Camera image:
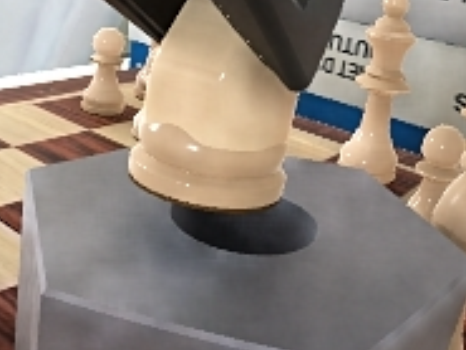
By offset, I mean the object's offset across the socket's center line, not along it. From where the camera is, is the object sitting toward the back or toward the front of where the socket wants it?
front

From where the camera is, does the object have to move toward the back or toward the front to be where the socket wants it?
back

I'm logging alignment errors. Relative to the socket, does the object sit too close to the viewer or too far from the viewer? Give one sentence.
It sits too close to the viewer.

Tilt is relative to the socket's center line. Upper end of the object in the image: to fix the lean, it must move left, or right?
left

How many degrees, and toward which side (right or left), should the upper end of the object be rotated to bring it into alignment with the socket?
2° to the left

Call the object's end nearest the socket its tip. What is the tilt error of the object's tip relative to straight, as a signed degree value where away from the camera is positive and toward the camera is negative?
-5°

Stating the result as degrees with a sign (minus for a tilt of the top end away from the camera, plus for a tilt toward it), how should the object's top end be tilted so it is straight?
+5°

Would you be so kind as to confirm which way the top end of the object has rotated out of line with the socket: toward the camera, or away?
Away

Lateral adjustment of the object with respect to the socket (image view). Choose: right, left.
Right
